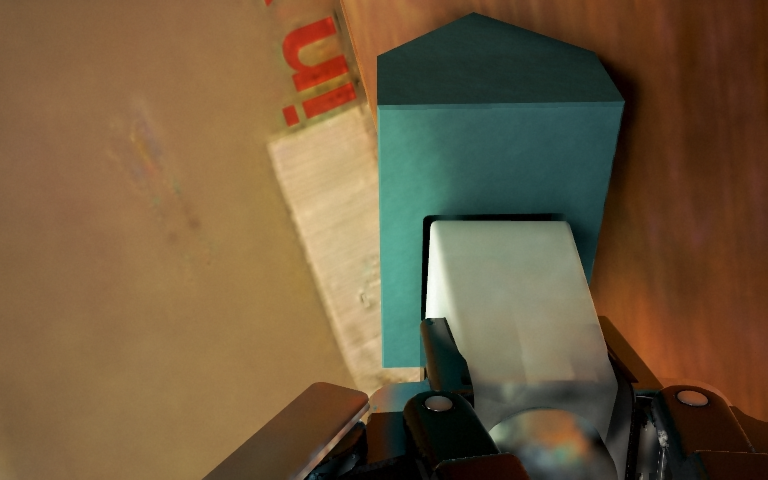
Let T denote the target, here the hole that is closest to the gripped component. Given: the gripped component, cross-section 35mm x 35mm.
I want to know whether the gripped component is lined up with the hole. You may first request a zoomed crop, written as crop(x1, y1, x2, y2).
crop(250, 50, 680, 480)
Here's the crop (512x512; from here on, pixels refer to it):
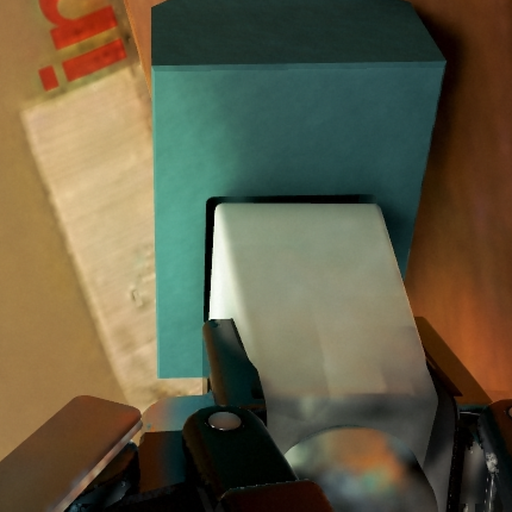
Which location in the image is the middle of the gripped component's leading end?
[290, 270]
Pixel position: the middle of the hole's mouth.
[286, 263]
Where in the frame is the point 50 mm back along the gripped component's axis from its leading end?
[331, 432]
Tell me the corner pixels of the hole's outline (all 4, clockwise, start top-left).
[206, 196], [378, 194], [357, 322], [203, 325]
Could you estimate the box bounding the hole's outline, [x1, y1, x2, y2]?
[203, 194, 378, 325]
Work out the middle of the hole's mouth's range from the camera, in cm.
20.0 cm
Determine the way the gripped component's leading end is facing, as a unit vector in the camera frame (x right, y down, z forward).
[-0.02, -0.52, 0.86]
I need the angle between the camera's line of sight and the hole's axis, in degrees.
39°
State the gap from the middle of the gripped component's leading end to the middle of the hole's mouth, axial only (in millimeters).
2.7 mm
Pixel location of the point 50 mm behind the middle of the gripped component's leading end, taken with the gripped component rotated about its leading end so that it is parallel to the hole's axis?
[327, 448]
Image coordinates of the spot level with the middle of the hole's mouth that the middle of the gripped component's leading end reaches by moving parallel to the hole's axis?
[288, 262]
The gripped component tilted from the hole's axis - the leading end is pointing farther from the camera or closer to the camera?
farther
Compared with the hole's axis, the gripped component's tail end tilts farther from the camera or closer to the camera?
closer
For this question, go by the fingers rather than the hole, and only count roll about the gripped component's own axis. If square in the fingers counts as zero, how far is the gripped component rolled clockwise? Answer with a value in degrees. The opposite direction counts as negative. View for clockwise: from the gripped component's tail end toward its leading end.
1
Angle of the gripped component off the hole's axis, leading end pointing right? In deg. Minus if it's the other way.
-1
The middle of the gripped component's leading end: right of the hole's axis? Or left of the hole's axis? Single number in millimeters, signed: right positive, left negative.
0.6
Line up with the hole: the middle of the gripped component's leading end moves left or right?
left
